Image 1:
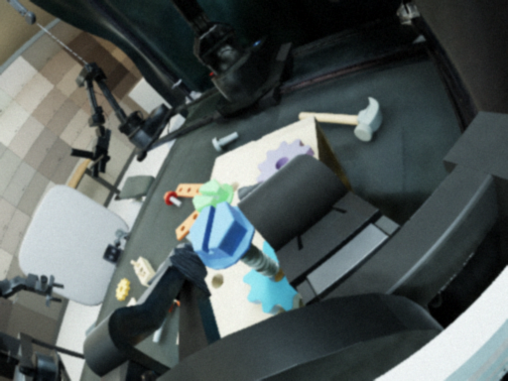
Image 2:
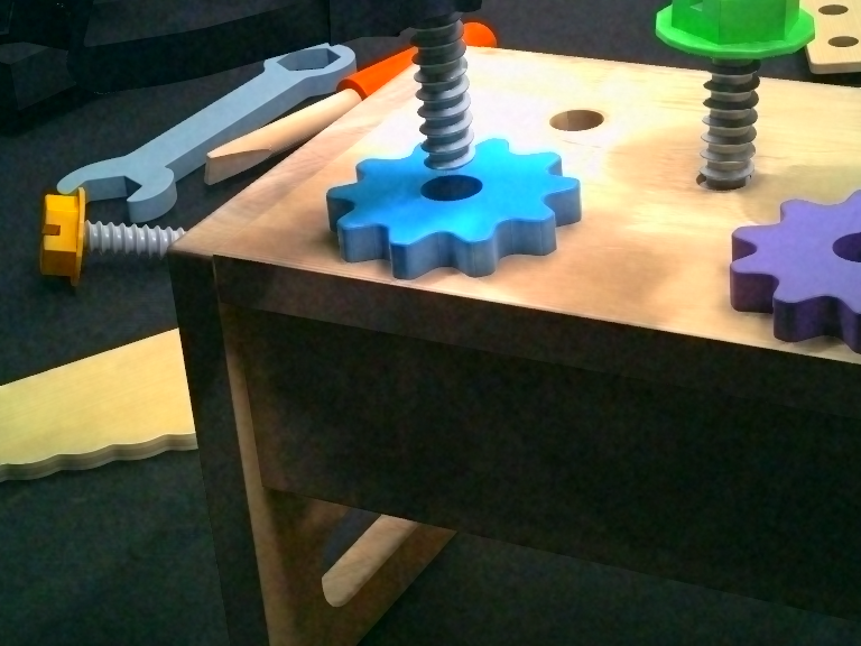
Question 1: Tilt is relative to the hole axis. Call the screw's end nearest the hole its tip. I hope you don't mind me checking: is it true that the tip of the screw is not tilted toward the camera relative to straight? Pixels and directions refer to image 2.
Yes
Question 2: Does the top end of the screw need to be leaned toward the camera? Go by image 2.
No
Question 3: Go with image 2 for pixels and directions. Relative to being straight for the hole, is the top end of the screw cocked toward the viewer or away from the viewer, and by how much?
Toward the viewer, 4°
